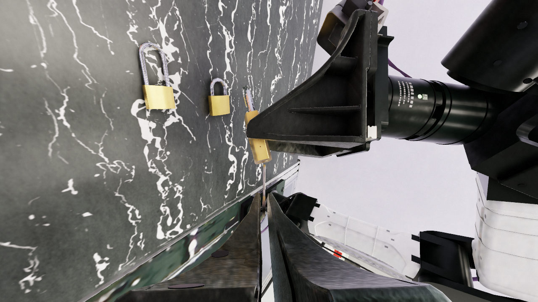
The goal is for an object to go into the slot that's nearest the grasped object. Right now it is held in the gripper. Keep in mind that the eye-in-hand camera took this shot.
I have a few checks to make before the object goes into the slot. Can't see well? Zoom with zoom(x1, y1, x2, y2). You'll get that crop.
zoom(230, 130, 330, 230)
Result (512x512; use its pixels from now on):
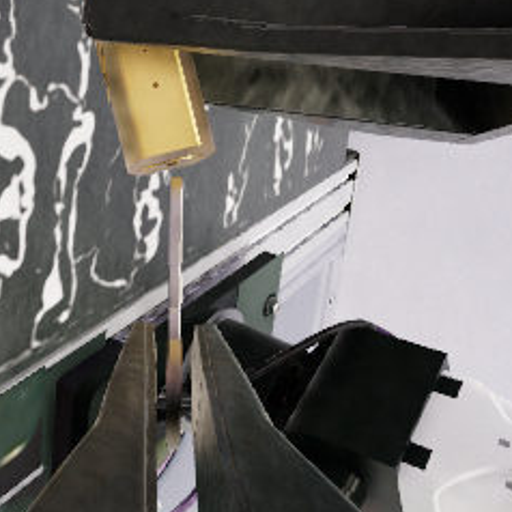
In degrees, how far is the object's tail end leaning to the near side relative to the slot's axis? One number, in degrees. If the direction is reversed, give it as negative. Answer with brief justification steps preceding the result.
If it were straight, the object would be seen about 88° from end-on
It's seen about 85° from end-on
Its tail end leans 88 - 85 = 3° to the near side, so its leading end points to the far side
Answer: 3
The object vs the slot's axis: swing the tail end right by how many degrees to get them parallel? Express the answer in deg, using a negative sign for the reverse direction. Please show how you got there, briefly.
Leading end at (176, 177)
30 mm back along its center line: (173, 369)
If it were straight, that would be at (222, 361)
The difference has a component of 48.7 px left
At about 6.37 px/mm, that's 48.7 / 6.37 = 7.6 mm
Its tail end leans asin(7.6 / 30) = 15° that way, so its leading end points right
Answer: 15
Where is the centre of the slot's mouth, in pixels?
(172, 163)
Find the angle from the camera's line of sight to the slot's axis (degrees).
87
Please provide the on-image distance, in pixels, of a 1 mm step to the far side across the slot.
0.3
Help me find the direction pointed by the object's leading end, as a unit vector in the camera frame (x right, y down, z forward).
[0.01, -0.99, 0.17]
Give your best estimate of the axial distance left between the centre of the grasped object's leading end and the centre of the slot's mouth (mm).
2.9
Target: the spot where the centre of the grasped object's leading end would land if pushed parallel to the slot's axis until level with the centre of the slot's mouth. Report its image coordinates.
(172, 160)
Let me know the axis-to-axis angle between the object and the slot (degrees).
15
